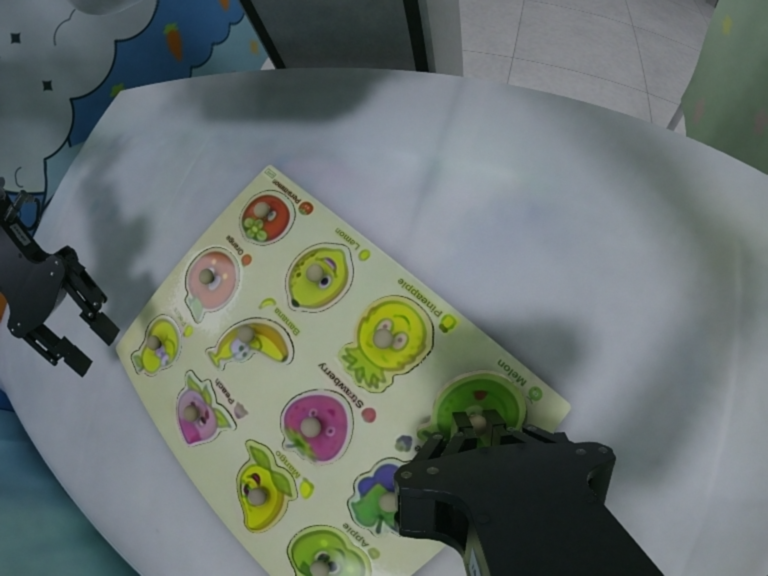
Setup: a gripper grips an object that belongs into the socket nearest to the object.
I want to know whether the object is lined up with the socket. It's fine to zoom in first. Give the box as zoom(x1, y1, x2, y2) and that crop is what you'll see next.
zoom(380, 300, 580, 500)
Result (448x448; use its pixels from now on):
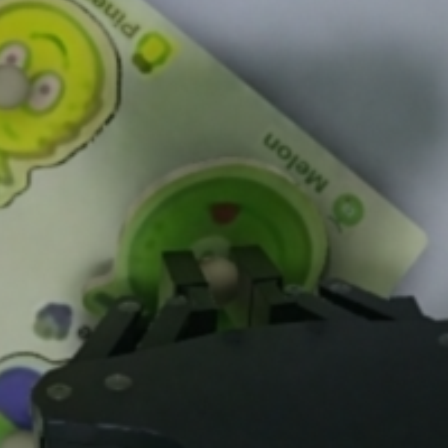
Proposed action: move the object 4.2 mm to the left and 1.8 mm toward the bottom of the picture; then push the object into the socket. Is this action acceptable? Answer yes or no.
No. That move goes the wrong way. Tilt the object's tail end 9.1° to the left and 31.5° toward the top of the picture, pivoting on its leading end. Shift the object 4.2 mm to the right and 1.8 mm toward the bottom of the picture. Then slide it straight in.
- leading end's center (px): (203, 271)
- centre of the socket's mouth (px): (216, 274)
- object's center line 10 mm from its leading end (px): (211, 294)
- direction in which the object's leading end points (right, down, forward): [0.01, -0.23, 0.97]
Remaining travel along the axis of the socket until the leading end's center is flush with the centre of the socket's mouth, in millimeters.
Can't tell exactly when looking along the axis: probably 9 to 33 mm. A look from the side would help.
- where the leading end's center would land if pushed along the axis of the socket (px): (200, 268)
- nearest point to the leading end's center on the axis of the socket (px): (220, 277)
